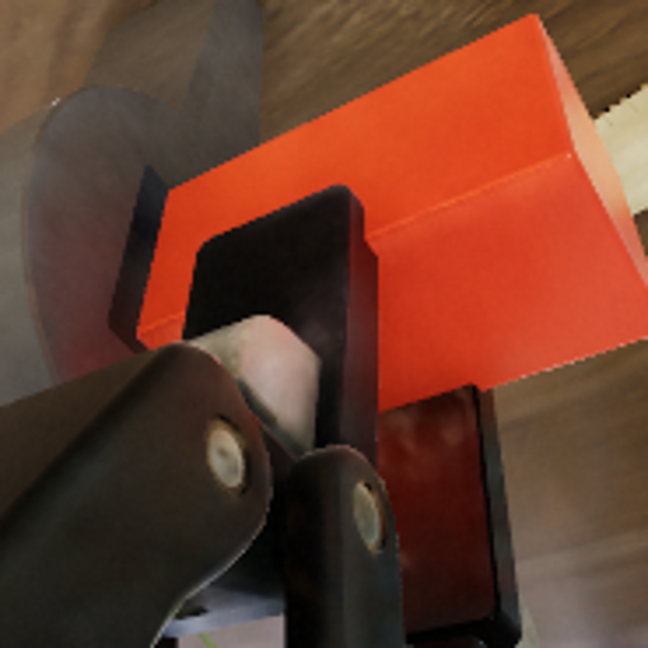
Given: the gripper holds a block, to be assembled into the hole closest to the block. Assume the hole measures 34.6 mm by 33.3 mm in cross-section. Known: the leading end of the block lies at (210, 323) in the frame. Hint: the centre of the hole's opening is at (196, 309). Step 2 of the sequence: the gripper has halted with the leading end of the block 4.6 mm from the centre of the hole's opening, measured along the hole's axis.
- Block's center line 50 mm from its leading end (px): (551, 197)
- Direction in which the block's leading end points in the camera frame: [-0.83, 0.36, 0.42]
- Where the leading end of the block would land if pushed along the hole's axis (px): (184, 333)
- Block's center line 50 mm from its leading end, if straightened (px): (550, 198)

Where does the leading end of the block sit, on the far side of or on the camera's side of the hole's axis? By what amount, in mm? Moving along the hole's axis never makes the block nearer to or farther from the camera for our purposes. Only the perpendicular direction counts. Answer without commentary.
Camera's side, 6.0 mm

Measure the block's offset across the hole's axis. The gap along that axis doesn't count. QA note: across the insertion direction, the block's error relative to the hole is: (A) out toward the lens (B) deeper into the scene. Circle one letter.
A

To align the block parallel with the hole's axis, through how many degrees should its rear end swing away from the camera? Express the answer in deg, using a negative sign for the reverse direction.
-1

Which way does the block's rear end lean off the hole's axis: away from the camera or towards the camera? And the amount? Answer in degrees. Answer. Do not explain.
Away, 1°
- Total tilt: 1°
